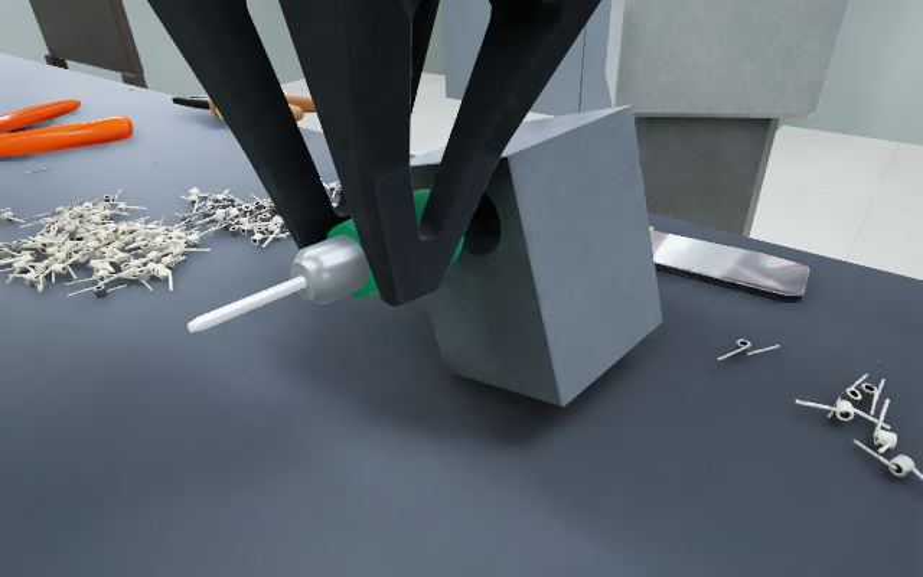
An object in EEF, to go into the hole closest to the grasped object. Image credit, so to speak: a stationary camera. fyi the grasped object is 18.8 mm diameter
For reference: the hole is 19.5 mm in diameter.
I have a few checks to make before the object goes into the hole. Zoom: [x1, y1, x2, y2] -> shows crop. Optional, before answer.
[130, 40, 540, 450]
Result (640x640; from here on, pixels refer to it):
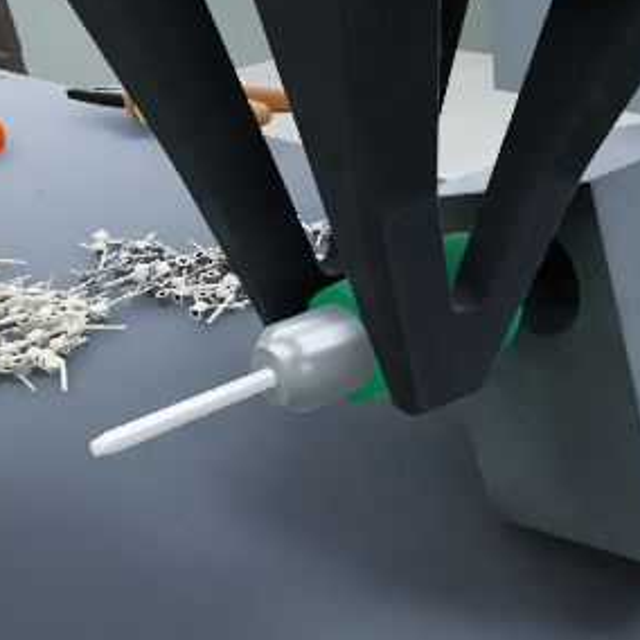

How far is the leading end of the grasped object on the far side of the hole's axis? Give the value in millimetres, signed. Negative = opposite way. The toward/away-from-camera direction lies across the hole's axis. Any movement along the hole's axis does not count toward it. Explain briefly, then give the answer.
Leading end at (479, 291), hole at (533, 279)
Gap along the axis ≈ 9.4 mm
Pushed straight in, it lands at (522, 271)
Its miss has a component of 7.0 px farther from the camera
Scale that way ≈ 4.01 px/mm
Offset = 7.0 / 4.01 = 1.7 mm
Final answer: 1.7

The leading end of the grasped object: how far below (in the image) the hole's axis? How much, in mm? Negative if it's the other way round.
-2.0

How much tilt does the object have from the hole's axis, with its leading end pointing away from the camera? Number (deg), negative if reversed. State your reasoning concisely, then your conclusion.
If it were straight, the object would be seen about 54° from end-on
It's seen about 47° from end-on
Its rear end leans 54 - 47 = 7° closer to the camera, so its leading end points farther from the camera
Final answer: 7

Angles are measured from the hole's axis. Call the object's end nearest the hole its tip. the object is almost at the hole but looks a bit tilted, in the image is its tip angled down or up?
its tip is angled down.

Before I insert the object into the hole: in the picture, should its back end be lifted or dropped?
Dropped
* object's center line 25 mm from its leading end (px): (355, 341)
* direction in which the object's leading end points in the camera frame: [0.64, -0.35, 0.68]
